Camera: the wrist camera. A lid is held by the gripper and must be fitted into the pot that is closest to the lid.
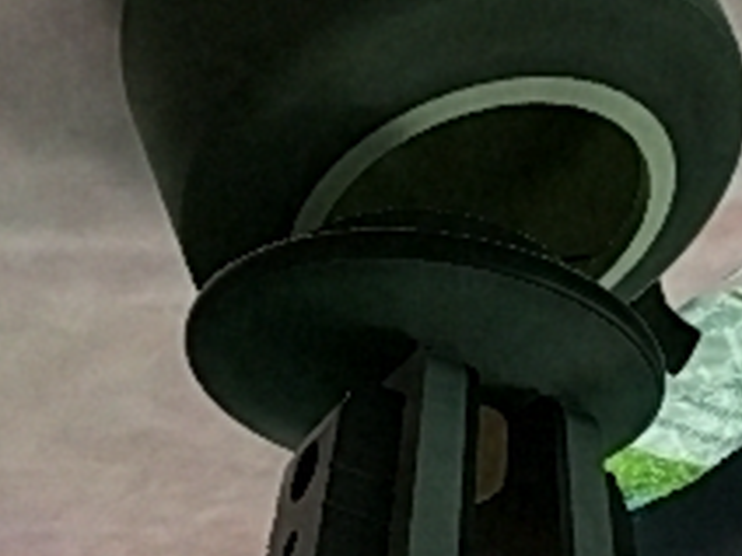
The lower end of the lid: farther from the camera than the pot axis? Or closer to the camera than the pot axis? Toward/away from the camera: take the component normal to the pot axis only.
Closer

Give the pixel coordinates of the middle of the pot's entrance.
[484, 245]

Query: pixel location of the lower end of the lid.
[429, 309]

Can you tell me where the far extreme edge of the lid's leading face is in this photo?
[460, 384]

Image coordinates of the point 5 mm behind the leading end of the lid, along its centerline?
[425, 340]

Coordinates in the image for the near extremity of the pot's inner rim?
[446, 119]

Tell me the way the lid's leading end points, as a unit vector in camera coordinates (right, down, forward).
[0.12, -0.83, 0.55]

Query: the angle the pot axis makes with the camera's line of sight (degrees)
52

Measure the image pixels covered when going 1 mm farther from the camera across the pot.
4.2

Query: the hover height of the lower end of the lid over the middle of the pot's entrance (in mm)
9.9

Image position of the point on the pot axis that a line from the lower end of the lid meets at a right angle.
[505, 297]

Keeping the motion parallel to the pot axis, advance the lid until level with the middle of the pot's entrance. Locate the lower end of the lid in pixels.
[411, 256]

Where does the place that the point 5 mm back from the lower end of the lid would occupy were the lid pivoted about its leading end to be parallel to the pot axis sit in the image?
[438, 338]

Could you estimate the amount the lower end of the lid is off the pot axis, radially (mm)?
11.0
